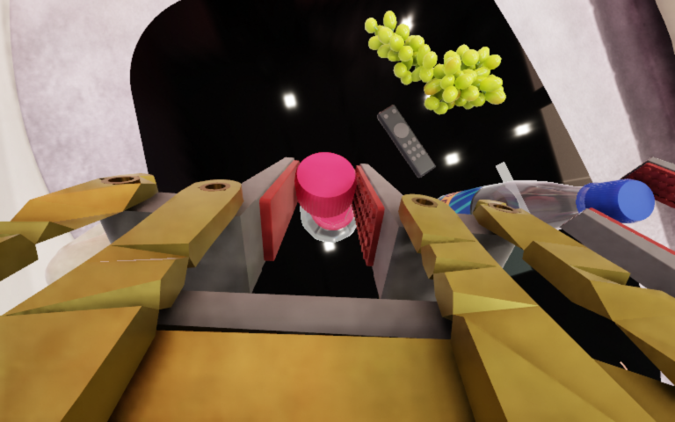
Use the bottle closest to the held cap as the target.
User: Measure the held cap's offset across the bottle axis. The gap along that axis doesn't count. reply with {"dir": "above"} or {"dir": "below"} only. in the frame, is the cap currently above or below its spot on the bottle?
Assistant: {"dir": "above"}
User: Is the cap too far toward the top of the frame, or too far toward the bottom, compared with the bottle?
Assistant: Too far toward the top
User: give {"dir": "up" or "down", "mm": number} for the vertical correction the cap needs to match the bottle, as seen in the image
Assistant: {"dir": "down", "mm": 5.2}
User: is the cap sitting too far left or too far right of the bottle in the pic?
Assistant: too far left
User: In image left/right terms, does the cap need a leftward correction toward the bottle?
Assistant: No
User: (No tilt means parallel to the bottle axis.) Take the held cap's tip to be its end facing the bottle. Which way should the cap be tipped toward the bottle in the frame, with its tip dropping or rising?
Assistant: rising
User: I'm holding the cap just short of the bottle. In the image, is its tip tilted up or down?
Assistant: Down
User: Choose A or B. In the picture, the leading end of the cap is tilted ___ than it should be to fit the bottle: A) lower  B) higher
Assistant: A
